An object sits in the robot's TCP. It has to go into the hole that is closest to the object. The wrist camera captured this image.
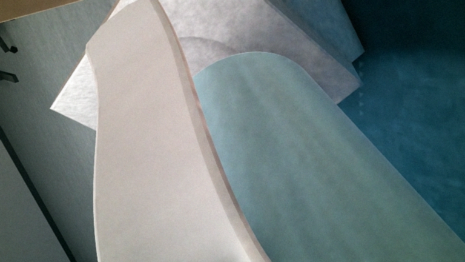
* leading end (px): (244,116)
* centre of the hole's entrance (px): (194,99)
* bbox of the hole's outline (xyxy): [123, 37, 262, 147]
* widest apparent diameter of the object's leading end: 148 px
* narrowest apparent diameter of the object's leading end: 112 px
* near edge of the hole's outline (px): (188,36)
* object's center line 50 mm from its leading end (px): (280,205)
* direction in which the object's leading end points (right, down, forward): [-0.22, -0.64, 0.74]
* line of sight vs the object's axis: 41°
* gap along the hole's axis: 0.0289 m

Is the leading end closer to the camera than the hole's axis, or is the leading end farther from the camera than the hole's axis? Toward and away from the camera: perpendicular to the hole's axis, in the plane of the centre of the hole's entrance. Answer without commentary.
closer

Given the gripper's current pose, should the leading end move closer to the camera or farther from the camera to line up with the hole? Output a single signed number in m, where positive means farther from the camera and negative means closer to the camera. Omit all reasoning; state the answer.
0.0116

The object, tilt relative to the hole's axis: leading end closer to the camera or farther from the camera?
farther

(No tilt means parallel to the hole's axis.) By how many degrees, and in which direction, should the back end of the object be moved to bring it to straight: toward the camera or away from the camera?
2°, away from the camera

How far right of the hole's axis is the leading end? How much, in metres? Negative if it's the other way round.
0.0238

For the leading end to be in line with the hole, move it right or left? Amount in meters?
left, 0.0238 m
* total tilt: 10°
